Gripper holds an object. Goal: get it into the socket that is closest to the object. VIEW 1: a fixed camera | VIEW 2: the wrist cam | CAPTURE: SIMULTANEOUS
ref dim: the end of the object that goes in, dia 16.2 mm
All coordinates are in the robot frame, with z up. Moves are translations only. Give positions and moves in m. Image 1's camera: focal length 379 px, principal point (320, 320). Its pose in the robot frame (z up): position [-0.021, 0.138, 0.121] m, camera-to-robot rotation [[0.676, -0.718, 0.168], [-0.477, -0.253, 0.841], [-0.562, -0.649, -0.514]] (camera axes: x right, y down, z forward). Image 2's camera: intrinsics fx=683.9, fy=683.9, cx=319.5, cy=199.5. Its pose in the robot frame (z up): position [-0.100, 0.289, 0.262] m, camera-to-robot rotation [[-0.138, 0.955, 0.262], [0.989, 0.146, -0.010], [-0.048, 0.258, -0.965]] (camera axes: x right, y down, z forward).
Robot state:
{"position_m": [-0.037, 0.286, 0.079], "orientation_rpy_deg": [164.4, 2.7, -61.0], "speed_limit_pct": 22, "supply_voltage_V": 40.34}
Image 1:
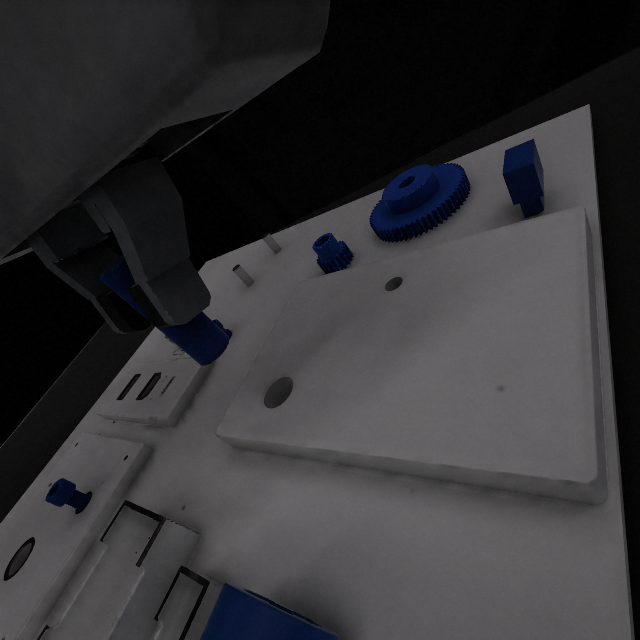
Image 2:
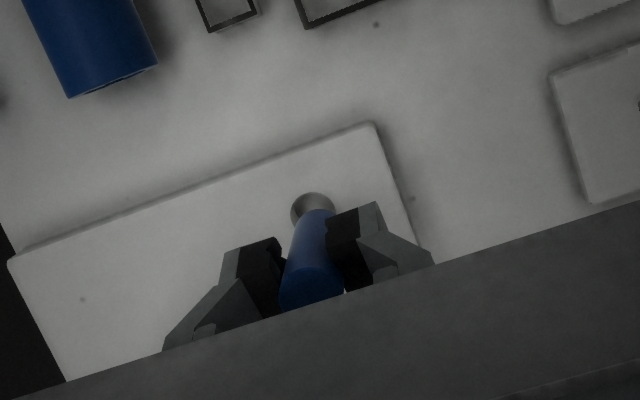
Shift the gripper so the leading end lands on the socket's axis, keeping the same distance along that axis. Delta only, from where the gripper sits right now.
[0.005, -0.004, 0.000]

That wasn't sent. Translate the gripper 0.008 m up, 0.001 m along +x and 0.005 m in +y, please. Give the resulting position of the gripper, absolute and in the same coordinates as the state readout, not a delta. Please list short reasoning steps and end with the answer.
Now at [-0.037, 0.286, 0.079]
Move by [0.001, 0.005, 0.008]
x: -0.037 + 0.001 = -0.036
y: 0.286 + 0.005 = 0.291
z: 0.079 + 0.008 = 0.087
Final answer: [-0.036, 0.291, 0.087]
